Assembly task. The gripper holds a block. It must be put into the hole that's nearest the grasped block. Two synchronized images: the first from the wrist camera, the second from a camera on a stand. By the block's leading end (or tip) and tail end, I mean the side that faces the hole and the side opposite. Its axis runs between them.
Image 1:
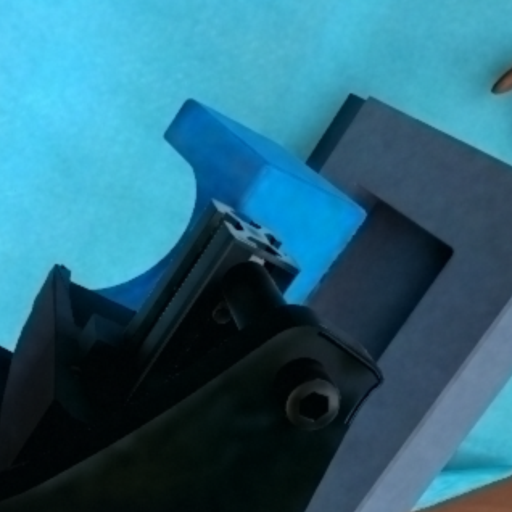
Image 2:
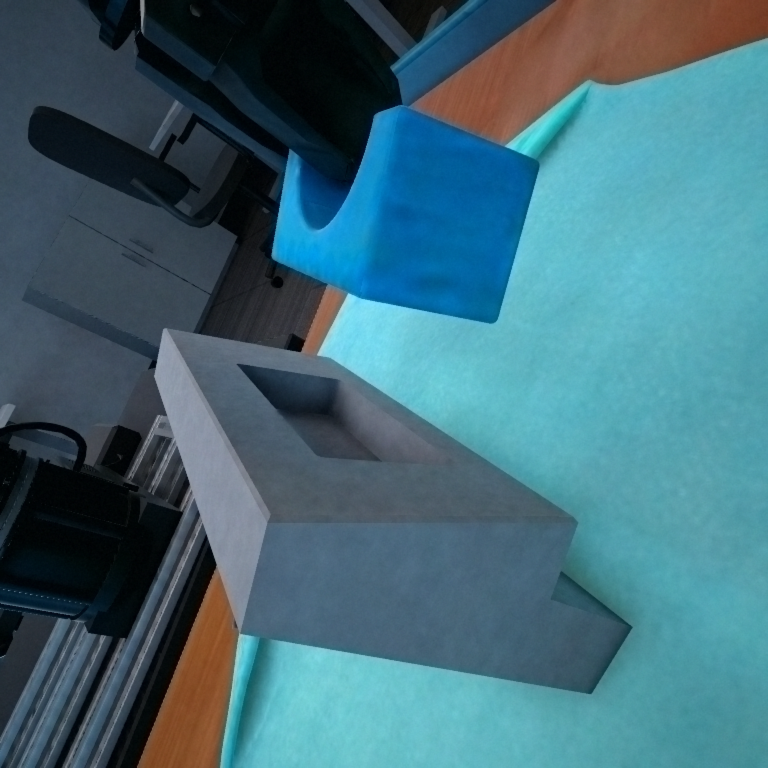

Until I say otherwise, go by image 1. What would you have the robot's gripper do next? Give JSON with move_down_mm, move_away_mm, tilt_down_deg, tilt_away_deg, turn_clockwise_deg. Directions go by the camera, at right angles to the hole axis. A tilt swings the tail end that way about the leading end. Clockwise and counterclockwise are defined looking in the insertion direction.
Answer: {"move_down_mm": 0.7, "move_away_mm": -0.1, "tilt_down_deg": 0, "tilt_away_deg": 3, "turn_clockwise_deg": -2}
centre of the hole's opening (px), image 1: [325, 321]
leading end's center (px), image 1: [240, 288]
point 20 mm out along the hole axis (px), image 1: [267, 300]
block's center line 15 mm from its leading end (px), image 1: [191, 270]
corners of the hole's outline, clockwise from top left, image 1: [353, 180], [456, 250], [294, 478], [223, 376]
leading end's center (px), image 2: [366, 287]
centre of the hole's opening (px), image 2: [332, 407]
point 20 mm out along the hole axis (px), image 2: [353, 323]
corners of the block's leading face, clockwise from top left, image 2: [269, 259], [370, 280], [498, 326], [358, 299]
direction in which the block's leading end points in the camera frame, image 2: [-0.23, 0.95, 0.23]
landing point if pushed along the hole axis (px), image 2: [334, 408]
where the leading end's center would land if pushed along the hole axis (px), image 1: [326, 317]
